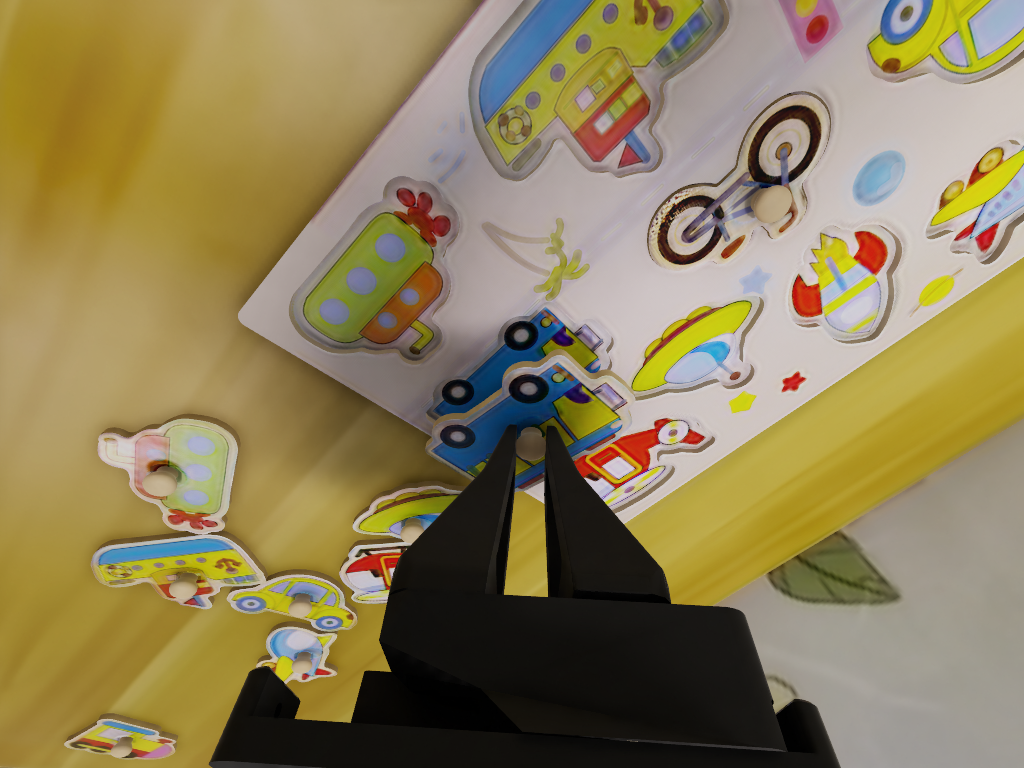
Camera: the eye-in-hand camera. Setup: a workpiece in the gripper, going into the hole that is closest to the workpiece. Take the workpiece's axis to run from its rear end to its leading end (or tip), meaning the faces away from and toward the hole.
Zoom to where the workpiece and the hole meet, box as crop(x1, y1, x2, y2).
crop(320, 260, 720, 660)
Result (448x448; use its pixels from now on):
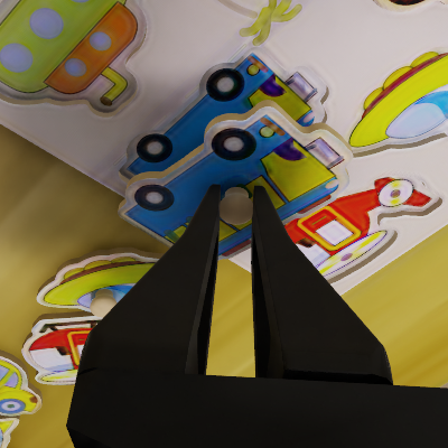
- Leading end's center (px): (235, 185)
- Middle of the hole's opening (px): (228, 139)
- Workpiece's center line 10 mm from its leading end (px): (234, 207)
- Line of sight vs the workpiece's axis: 46.1°
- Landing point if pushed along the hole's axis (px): (224, 146)
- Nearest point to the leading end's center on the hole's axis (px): (239, 178)
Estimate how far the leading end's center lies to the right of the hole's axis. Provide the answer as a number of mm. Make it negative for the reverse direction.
-2.0
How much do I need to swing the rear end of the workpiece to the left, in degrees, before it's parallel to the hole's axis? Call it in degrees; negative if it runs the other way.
-11.3
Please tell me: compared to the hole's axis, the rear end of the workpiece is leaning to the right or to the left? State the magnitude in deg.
Left, 11.3°
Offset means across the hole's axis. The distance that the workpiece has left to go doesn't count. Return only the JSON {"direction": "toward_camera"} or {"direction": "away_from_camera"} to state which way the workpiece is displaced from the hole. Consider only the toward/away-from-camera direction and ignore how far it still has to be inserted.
{"direction": "away_from_camera"}
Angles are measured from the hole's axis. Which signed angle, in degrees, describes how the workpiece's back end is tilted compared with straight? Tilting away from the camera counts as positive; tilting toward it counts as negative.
+4.2°
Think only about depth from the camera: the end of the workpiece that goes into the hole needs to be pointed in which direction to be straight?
Away from the camera
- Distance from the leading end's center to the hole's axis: 3.2 mm
